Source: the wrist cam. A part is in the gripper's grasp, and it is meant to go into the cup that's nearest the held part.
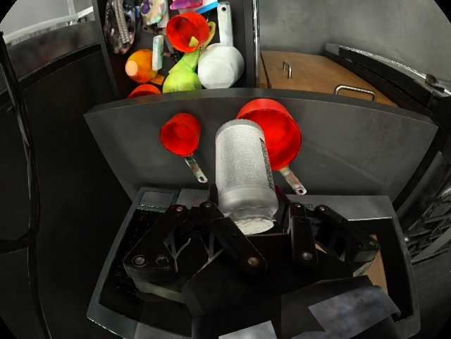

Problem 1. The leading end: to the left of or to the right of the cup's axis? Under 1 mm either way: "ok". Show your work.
Leading end at [239, 136], cup at [264, 144]
Gap along the axis ≈ 13.4 mm
Pushed straight in, it lands at [240, 129]
Its miss has a component of 24.7 px to the left
Scale that way ≈ 0.84 px/mm
Offset = 24.7 / 0.84 = 29.4 mm
=> Left
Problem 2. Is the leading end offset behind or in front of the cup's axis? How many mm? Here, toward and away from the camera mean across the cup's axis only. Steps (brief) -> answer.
Leading end at [239, 136], cup at [264, 144]
Gap along the axis ≈ 13.4 mm
Pushed straight in, it lands at [240, 129]
Its miss has a component of 13.7 px toward the viewer
Scale that way ≈ 0.7 px/mm
Offset = 13.7 / 0.7 = 19.6 mm
=> In front, 19.6 mm
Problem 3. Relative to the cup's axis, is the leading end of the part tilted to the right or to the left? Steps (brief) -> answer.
Leading end at [239, 136]
50 mm back along its center line: [243, 173]
If it were straight, that would be at [235, 167]
The difference has a component of 7.7 px to the right
At about 1.09 px/mm, that's 7.7 / 1.09 = 7.1 mm
Its back end leans asin(7.1 / 50) = 8° that way, so its leading end points to the left
=> Left
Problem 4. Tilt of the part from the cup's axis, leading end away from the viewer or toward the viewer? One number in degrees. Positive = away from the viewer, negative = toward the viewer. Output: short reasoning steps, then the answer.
If it were straight, the part would be seen about 34° from end-on
It's seen about 44° from end-on
Its back end leans 44 - 34 = 10° away from the viewer, so its leading end points toward the viewer
=> -10
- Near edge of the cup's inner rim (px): [266, 110]
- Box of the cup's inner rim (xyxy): [228, 110, 300, 170]
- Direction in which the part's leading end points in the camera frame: [-0.03, -0.81, 0.59]
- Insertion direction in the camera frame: [0.13, -0.69, 0.71]
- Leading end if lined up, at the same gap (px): [265, 150]
